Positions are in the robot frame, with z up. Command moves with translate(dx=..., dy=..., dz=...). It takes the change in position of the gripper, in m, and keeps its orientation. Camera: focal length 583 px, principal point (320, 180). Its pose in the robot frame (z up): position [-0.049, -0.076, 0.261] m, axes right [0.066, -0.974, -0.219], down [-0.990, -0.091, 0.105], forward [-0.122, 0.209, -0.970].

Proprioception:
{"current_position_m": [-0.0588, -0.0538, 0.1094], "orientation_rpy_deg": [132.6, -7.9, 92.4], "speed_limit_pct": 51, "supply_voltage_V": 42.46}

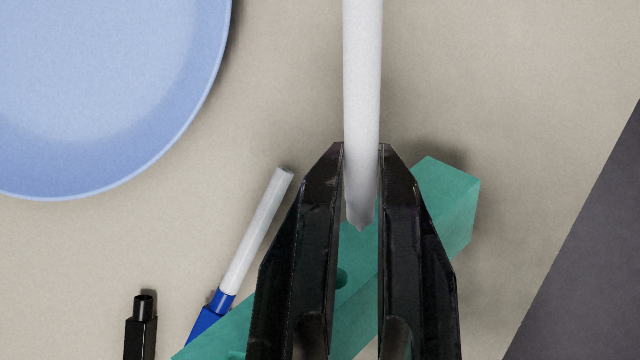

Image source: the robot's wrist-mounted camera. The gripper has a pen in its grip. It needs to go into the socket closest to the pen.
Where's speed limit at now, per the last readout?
51%
